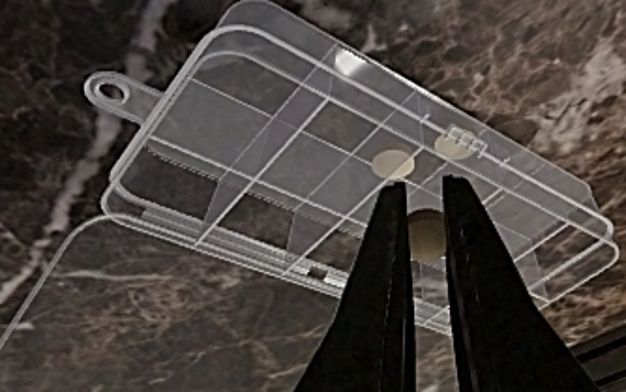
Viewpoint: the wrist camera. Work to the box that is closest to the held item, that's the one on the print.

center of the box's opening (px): (423, 202)
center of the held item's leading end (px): (425, 224)
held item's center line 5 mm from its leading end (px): (426, 243)
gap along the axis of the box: 9 mm
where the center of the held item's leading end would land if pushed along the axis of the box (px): (422, 190)
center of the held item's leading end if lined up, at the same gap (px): (426, 236)
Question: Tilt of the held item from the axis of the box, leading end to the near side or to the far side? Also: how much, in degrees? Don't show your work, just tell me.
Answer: 12.5° to the far side
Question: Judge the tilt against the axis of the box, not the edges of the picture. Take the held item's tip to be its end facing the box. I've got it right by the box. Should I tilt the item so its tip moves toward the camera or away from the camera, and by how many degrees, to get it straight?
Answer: Tip toward the camera, 12.5°
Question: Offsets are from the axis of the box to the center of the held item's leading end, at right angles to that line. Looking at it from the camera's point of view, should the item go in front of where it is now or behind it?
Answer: behind
